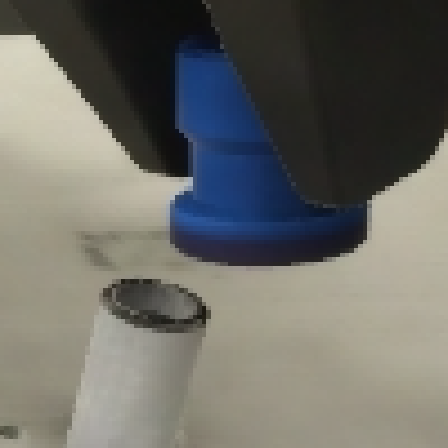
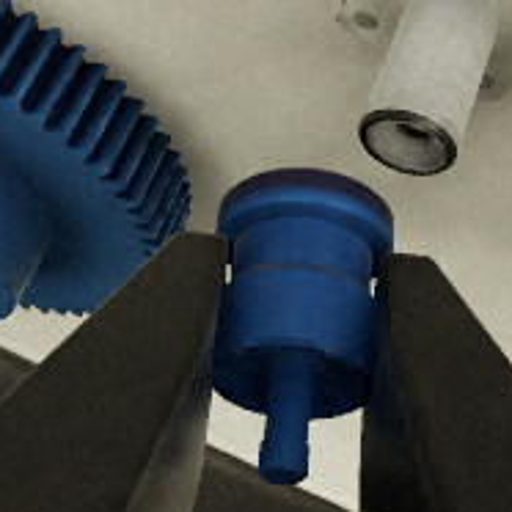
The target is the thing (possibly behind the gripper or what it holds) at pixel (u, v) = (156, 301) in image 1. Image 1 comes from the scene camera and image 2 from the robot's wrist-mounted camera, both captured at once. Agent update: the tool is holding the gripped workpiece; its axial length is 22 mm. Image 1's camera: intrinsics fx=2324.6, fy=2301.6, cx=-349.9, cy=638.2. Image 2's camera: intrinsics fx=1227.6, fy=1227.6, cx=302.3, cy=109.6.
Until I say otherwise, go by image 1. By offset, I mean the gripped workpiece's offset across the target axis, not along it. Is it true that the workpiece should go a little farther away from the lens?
Yes
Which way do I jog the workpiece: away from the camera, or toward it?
away
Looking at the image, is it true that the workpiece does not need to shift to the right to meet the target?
Yes
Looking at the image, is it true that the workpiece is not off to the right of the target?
No
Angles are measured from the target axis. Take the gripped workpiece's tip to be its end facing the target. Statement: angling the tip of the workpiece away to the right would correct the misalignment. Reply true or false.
false
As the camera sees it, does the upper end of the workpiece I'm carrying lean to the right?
No
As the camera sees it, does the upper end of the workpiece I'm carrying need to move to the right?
Yes
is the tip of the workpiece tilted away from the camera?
no
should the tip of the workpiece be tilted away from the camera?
yes
